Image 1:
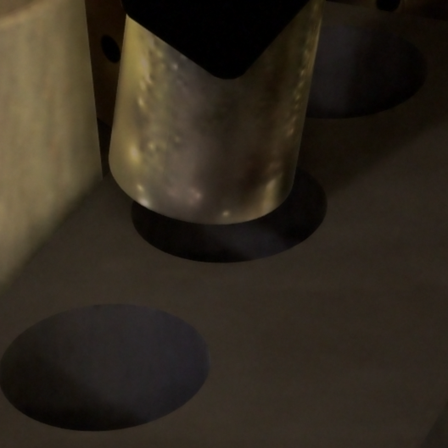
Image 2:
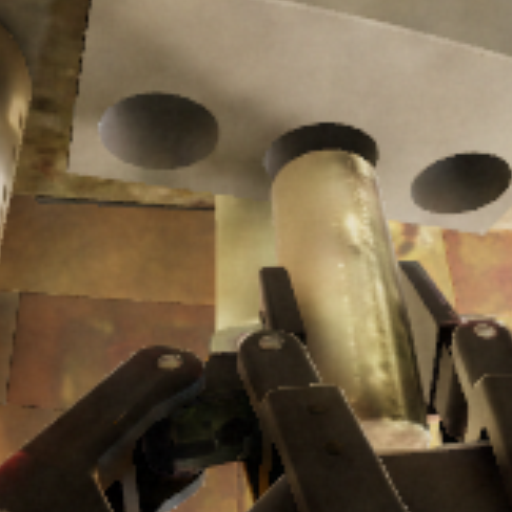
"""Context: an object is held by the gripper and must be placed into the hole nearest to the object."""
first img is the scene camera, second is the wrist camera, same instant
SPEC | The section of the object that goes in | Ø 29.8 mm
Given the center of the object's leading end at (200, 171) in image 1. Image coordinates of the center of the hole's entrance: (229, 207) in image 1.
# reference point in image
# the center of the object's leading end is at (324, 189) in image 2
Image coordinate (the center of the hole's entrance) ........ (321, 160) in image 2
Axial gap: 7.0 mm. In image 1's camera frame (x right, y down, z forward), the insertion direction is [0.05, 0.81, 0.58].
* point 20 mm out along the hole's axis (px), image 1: (222, 100)
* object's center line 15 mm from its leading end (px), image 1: (212, 93)
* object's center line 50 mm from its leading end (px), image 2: (348, 340)
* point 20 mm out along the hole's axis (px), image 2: (328, 220)
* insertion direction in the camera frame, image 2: [0.03, -0.84, 0.54]
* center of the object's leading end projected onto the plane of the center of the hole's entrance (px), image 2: (322, 169)
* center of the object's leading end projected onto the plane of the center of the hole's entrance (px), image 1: (203, 207)
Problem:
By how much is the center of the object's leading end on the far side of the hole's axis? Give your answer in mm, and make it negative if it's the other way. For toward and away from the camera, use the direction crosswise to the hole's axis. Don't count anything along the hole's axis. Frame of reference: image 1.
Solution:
0.3
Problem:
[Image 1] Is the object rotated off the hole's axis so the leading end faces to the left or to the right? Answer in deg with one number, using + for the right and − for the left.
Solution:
-10.3
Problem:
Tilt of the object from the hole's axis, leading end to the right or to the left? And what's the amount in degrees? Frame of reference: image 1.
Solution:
left, 10.3°
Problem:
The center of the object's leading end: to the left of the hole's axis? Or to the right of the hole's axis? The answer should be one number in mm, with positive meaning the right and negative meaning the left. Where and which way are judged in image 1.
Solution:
-4.1
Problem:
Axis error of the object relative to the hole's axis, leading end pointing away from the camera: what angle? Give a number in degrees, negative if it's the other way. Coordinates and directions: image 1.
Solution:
2.9
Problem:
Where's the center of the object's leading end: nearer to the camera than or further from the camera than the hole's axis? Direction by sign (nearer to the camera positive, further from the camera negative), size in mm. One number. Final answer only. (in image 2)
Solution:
-4.1
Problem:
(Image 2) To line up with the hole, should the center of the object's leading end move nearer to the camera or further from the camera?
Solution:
nearer
